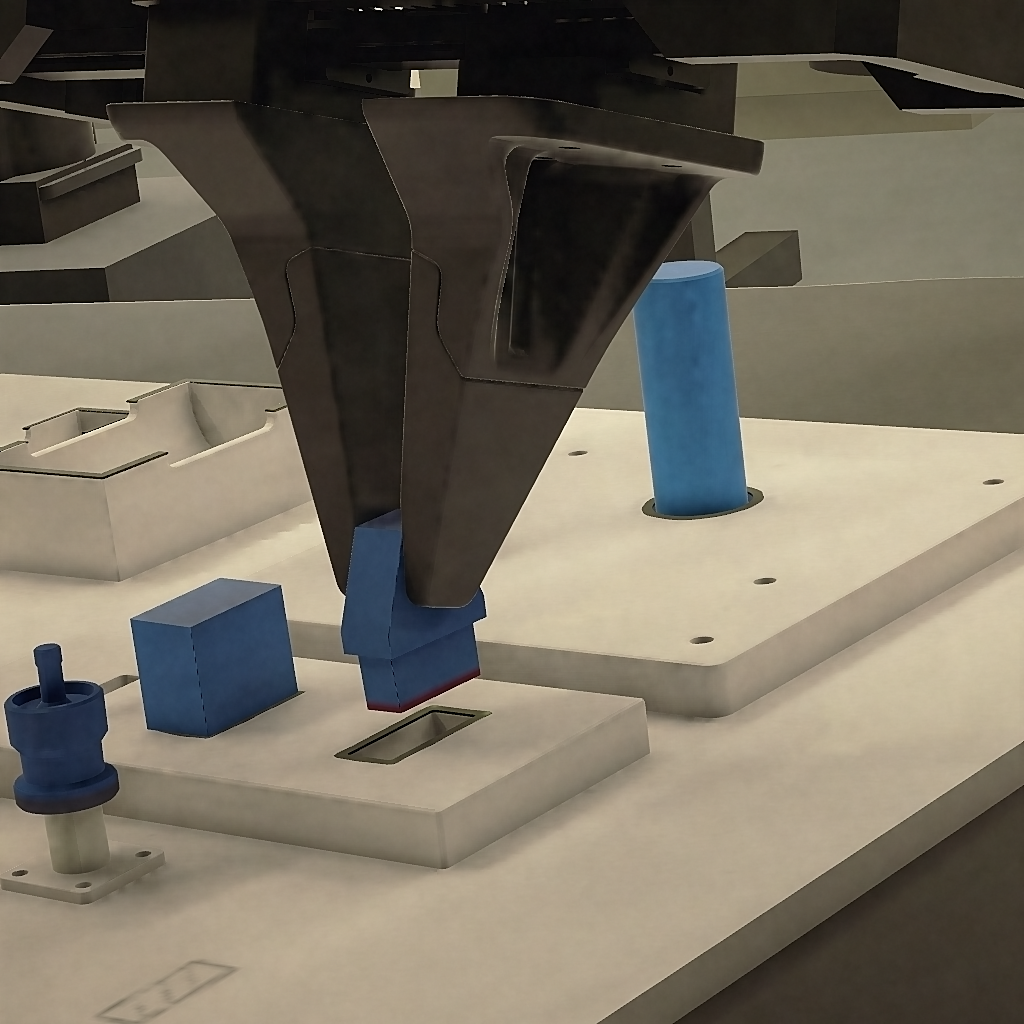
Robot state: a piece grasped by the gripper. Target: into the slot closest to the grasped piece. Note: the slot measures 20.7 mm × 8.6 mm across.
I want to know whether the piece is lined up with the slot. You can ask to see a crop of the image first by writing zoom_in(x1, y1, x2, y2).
zoom_in(190, 380, 600, 790)
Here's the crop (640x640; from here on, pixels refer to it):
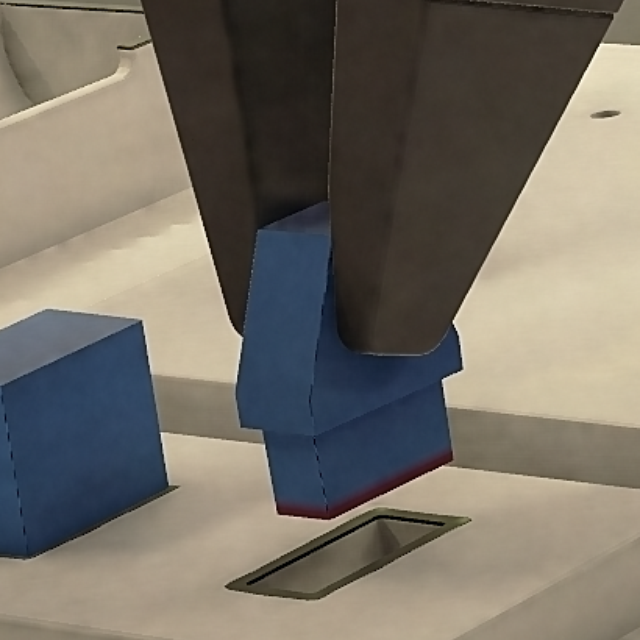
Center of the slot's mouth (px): (346, 553)
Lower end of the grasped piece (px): (365, 488)
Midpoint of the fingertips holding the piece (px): (351, 349)
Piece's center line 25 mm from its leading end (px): (328, 231)
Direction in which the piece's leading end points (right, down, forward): [0.13, 0.96, 0.24]
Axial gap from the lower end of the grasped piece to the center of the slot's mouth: 6.1 mm
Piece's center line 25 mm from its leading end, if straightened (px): (331, 232)
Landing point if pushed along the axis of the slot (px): (373, 549)

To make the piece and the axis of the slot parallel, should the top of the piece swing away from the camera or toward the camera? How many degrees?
Toward, 1 deg

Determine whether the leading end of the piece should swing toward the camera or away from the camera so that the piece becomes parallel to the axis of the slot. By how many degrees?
Away, 1 deg

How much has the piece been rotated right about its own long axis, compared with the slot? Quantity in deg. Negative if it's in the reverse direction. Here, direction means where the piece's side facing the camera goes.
-1

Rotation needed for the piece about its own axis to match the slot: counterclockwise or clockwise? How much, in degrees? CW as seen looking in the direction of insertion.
Counterclockwise, 1 deg

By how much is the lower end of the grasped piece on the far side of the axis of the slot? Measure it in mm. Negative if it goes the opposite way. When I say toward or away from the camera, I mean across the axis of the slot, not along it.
0.2
